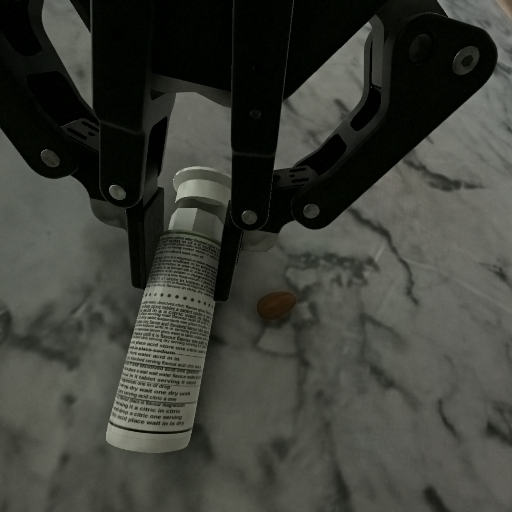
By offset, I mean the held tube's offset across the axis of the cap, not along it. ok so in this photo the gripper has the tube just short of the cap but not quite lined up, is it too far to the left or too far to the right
too far to the left
